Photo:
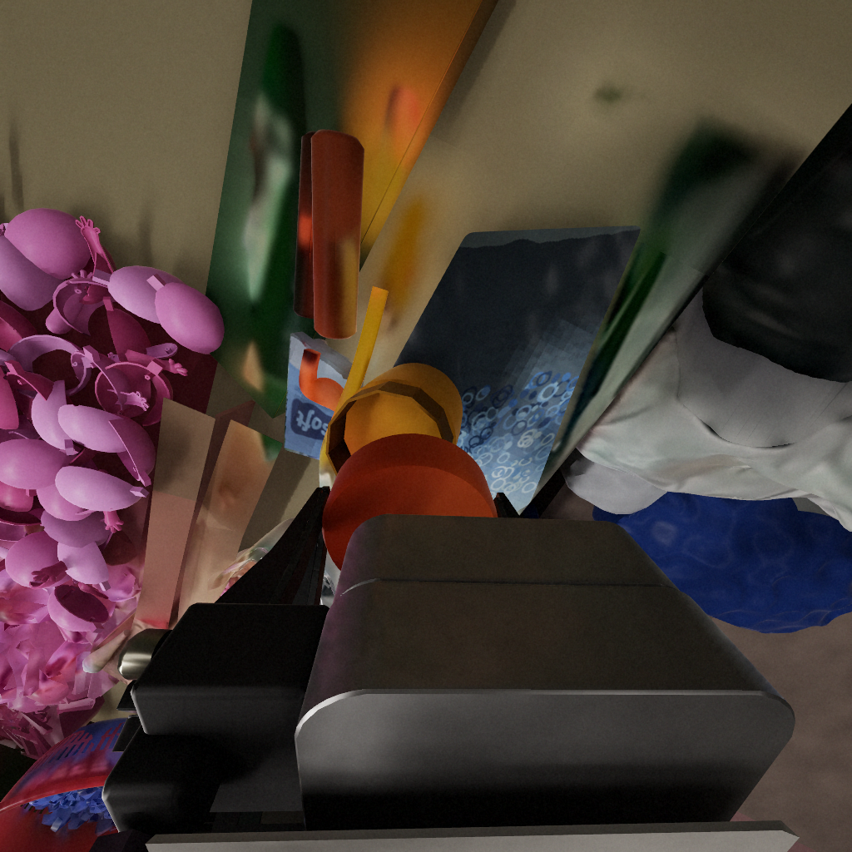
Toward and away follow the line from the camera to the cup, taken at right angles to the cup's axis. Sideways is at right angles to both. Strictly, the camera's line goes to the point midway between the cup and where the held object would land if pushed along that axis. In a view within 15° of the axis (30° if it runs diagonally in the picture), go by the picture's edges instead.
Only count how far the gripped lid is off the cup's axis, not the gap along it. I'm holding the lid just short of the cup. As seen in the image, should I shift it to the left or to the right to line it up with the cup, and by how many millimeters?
To the left, 21.5 mm
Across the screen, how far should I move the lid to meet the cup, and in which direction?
21.5 mm to the left
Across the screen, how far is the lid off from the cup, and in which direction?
21.5 mm to the right
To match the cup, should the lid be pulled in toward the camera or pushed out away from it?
Pulled in
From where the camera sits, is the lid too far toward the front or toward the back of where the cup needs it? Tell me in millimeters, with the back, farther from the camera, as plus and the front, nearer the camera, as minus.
+6.5 mm
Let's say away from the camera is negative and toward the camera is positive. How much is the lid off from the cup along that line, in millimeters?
-6.5 mm
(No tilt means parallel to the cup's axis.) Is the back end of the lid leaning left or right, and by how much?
Right, 12.3°
